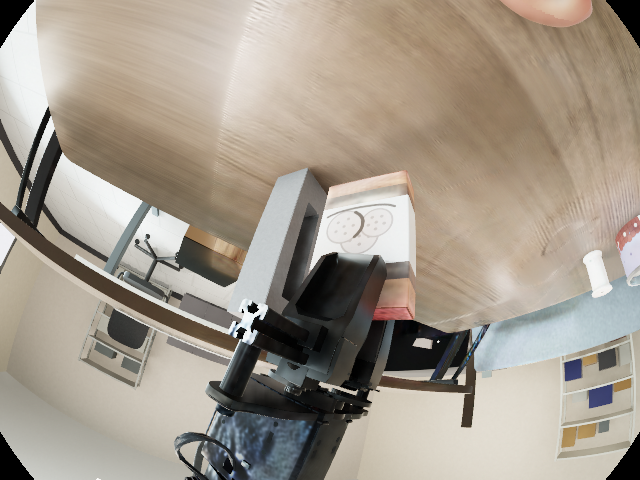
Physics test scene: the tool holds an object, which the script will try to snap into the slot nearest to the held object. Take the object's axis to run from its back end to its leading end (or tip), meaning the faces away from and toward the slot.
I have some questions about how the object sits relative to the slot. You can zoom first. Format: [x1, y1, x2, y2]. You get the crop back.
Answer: [150, 20, 500, 370]
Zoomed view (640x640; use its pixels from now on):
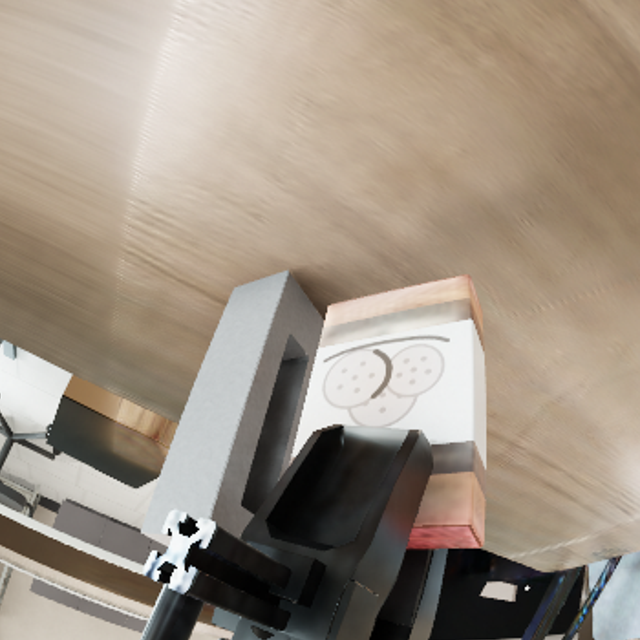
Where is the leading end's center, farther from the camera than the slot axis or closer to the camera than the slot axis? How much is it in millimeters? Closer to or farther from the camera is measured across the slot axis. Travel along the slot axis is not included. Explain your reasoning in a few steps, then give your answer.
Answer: Leading end at (317, 412), slot at (279, 421)
Gap along the axis ≈ 34.4 mm
Pushed straight in, it lands at (227, 424)
Its miss has a component of 52.0 px closer to the camera
Scale that way ≈ 1.71 px/mm
Offset = 52.0 / 1.71 = 30.4 mm
Final answer: 30.4 mm closer
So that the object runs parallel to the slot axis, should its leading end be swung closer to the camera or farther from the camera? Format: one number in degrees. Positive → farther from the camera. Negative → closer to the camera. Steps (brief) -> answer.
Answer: Leading end at (317, 412)
30 mm back along its center line: (418, 399)
If it were straight, that would be at (417, 399)
The difference has a component of 0.4 px farther from the camera
At about 1.13 px/mm, that's 0.4 / 1.13 = 0.4 mm
Its back end leans asin(0.4 / 30) = 1° that way, so its leading end points closer to the camera
Final answer: 1
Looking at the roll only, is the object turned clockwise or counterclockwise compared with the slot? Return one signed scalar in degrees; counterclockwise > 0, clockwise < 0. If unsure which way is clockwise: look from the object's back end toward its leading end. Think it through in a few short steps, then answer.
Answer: Across its leading end, its midline runs from (289, 538) to (338, 318)
Matched to the slot, that would run from (290, 538) to (338, 318)
So it's rolled about 1° clockwise
Final answer: -1
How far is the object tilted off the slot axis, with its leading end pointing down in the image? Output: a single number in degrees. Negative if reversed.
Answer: 0
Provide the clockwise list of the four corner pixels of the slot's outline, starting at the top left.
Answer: (289, 331), (309, 356), (267, 524), (240, 505)
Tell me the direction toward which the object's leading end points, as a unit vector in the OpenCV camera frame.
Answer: [-0.86, 0.12, 0.49]
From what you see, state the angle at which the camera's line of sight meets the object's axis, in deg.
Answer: 61
